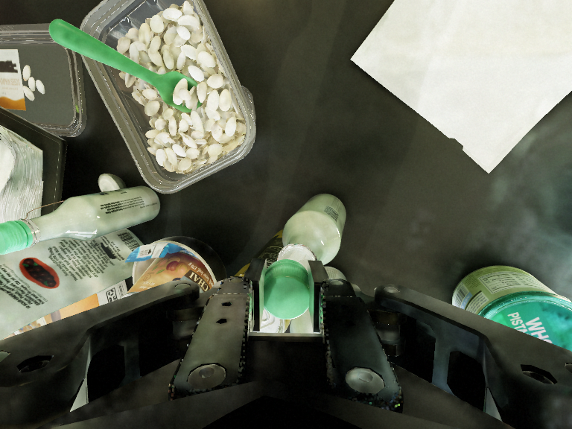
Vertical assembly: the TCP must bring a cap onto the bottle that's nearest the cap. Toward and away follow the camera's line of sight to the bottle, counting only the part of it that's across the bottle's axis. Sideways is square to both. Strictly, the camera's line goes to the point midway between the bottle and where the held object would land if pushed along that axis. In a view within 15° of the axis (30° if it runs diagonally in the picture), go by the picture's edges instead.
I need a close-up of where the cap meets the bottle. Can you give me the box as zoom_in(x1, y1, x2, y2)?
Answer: zoom_in(240, 240, 340, 340)
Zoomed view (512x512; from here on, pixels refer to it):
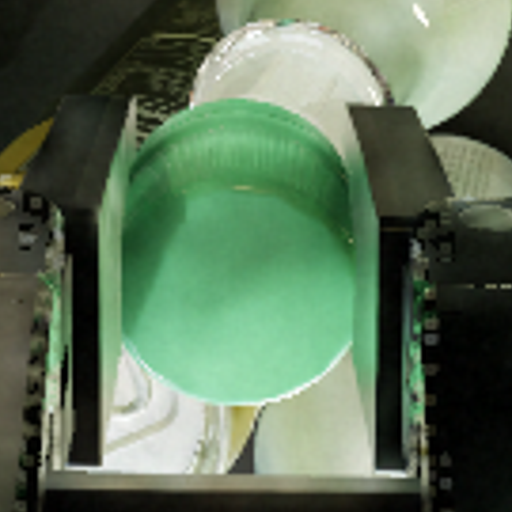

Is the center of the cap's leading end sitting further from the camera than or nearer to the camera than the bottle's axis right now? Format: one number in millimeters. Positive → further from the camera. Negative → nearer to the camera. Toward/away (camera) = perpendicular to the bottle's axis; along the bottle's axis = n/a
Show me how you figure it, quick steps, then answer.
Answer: Leading end at [238, 204], bottle at [259, 179]
Gap along the axis ≈ 9.7 mm
Pushed straight on, it lands at [259, 165]
Its miss has a component of 11.5 px nearer to the camera
Scale that way ≈ 7.72 px/mm
Offset = 11.5 / 7.72 = 1.5 mm
So: -1.5

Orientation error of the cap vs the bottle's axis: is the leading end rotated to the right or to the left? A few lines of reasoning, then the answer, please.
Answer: Leading end at [238, 204]
10 mm back along its center line: [236, 253]
If it were straight, that would be at [212, 249]
The difference has a component of 23.1 px to the right
At about 9.99 px/mm, that's 23.1 / 9.99 = 2.3 mm
Its rear end leans asin(2.3 / 10) = 13° that way, so its leading end points to the left
So: Left

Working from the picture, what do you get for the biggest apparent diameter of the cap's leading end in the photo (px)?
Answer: 232 px

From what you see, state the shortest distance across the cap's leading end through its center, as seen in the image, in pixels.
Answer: 208 px

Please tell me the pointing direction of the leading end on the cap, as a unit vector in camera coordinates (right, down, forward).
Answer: [0.01, -0.26, 0.97]

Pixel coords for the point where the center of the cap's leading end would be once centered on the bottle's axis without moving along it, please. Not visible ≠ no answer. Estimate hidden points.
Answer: [237, 218]
